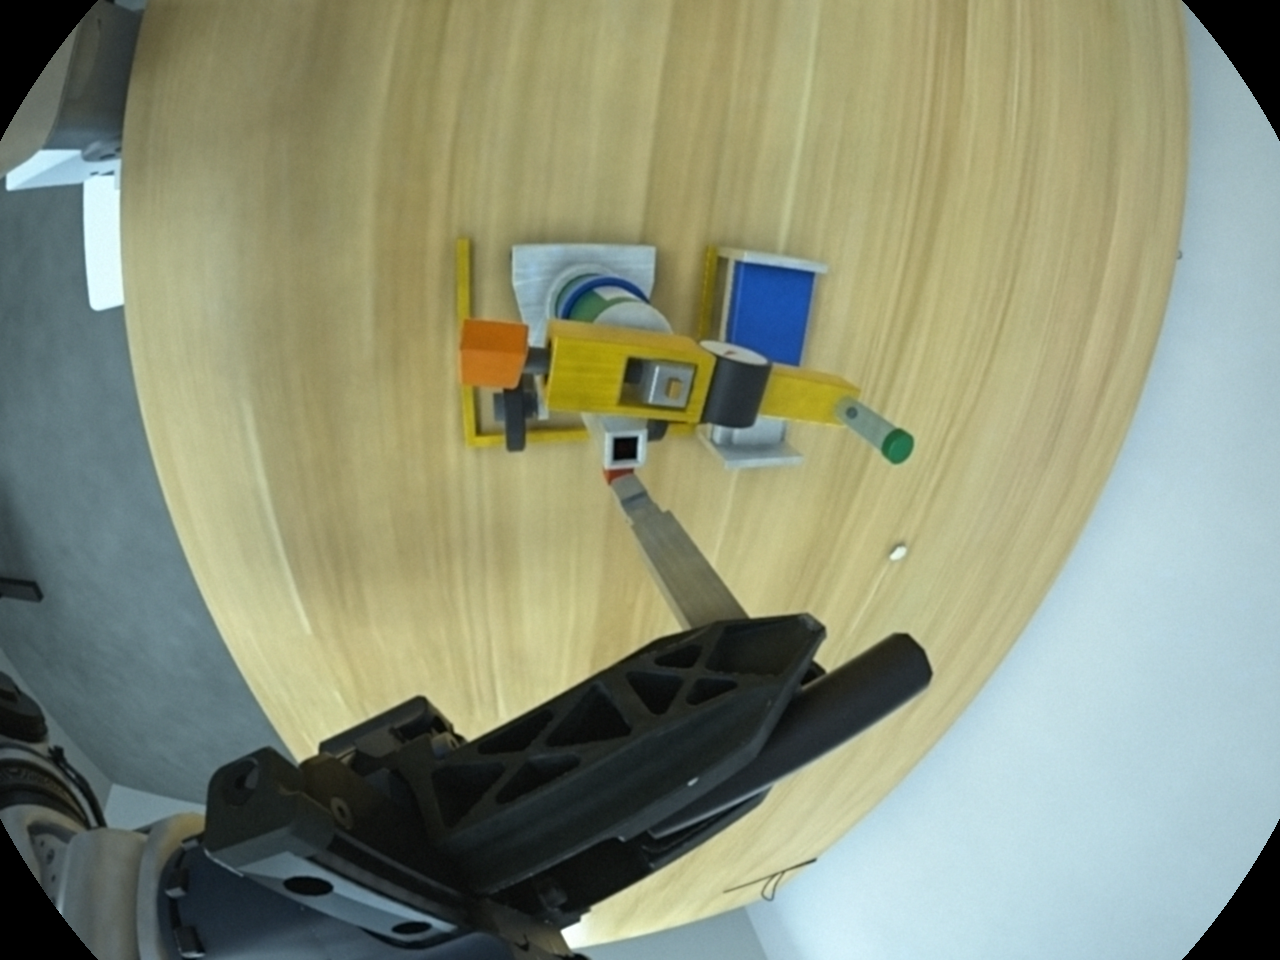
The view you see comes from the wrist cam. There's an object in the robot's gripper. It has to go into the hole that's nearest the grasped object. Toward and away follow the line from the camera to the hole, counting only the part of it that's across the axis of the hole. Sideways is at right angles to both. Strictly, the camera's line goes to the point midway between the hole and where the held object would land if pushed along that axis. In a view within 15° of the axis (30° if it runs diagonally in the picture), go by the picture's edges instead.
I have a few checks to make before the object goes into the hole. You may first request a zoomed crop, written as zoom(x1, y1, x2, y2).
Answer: zoom(560, 430, 680, 550)
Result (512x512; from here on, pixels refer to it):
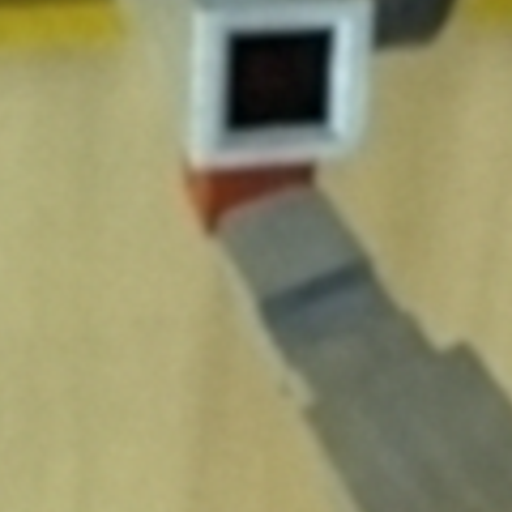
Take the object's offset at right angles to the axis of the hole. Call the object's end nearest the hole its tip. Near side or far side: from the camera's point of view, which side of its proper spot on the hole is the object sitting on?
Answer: Far side
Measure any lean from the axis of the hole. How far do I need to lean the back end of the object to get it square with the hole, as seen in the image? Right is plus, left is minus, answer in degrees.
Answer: -4°
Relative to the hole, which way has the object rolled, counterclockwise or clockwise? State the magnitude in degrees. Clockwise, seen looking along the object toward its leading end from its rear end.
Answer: 17 degrees counterclockwise
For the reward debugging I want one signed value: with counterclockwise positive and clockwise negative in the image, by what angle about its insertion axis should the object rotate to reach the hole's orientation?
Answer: -17°
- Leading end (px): [266, 232]
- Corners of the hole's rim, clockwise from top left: [225, 33], [345, 25], [338, 134], [221, 143]
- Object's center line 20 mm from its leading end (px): [351, 362]
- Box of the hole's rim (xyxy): [221, 25, 345, 143]
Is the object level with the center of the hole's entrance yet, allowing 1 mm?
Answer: No
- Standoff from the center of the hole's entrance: 1.56 cm
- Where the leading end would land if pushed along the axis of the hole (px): [221, 140]
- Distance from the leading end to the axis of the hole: 0.70 cm
